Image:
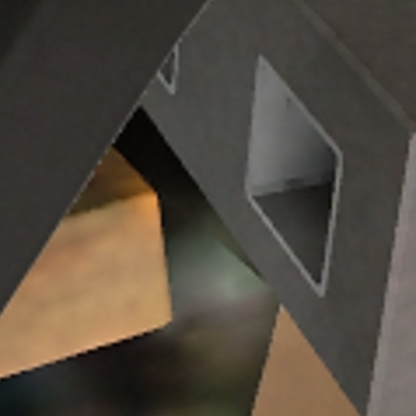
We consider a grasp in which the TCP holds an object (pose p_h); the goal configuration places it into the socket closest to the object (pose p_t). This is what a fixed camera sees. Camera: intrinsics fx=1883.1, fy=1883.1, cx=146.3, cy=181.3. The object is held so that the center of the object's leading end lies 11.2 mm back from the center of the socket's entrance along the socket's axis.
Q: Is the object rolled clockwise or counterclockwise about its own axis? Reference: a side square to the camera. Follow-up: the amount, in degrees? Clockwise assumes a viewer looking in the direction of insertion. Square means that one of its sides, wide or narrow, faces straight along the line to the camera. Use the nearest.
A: Clockwise, 30°
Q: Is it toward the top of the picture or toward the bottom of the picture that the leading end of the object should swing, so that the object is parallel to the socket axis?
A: Down
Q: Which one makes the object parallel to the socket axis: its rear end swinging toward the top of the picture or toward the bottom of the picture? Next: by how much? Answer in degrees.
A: Up, 6°
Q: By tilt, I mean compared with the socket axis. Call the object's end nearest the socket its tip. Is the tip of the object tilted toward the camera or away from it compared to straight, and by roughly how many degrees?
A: Toward the camera, 3°
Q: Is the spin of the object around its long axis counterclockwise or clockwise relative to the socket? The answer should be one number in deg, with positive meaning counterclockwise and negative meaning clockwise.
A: 10
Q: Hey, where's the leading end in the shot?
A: [136, 224]
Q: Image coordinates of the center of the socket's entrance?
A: [290, 175]
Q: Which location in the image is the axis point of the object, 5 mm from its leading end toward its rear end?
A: [66, 245]
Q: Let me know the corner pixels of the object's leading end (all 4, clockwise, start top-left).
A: [97, 126], [159, 192], [176, 326], [115, 253]
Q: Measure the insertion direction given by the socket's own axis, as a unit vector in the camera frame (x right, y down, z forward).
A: [0.93, -0.17, 0.33]
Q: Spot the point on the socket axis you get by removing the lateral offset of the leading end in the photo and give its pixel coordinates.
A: [136, 204]
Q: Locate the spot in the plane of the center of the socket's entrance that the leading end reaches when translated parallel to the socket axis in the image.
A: [289, 195]
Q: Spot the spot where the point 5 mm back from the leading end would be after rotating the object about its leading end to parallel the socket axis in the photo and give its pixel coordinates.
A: [65, 238]
